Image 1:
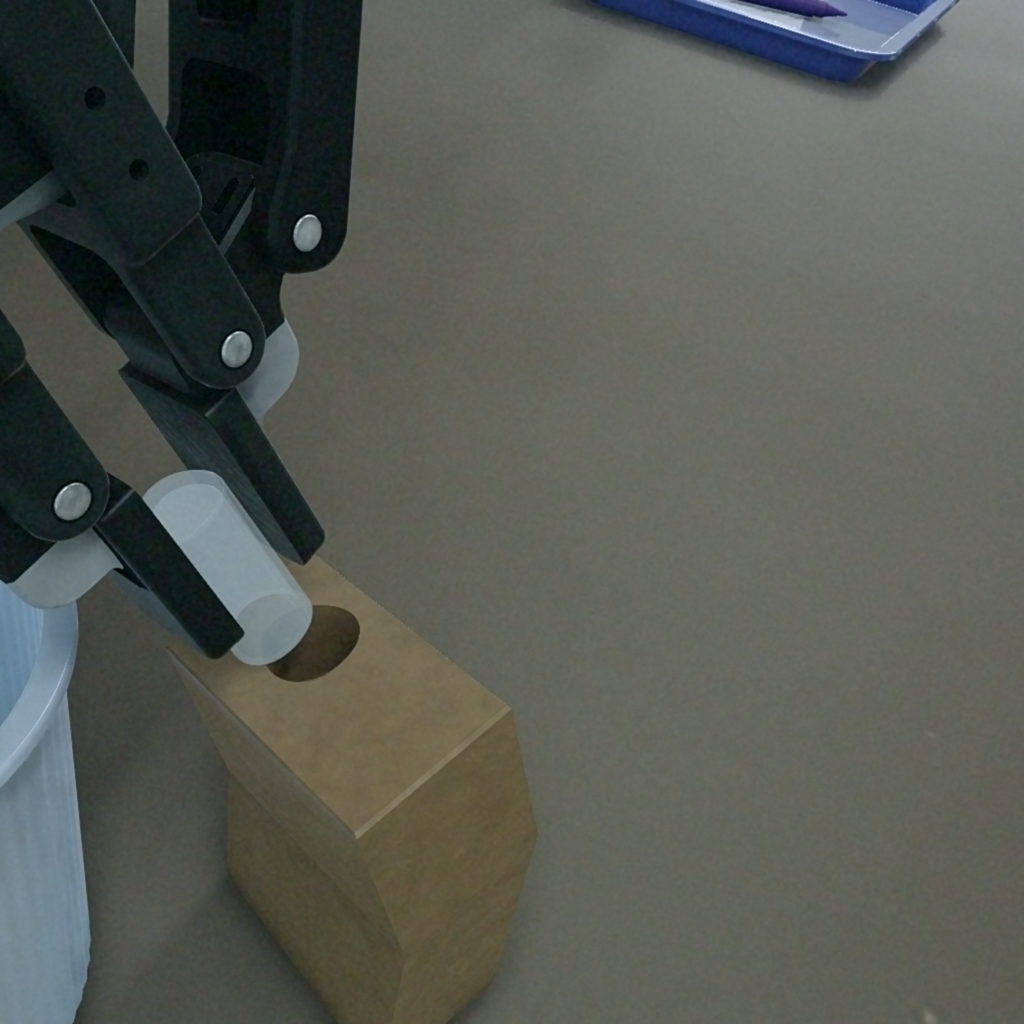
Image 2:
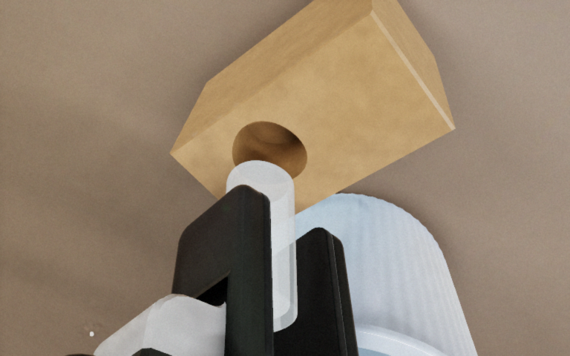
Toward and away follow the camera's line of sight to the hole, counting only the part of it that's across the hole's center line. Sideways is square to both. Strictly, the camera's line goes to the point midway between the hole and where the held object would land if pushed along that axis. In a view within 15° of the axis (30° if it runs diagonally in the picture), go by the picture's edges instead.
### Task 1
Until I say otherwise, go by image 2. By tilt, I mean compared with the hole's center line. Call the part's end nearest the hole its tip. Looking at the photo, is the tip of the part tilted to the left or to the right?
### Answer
To the left.

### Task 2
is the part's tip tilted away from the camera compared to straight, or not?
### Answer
no

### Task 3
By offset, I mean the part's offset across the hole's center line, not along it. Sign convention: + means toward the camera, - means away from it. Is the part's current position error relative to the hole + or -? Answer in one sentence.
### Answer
The error is -.

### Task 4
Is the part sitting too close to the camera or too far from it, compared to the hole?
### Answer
Too far
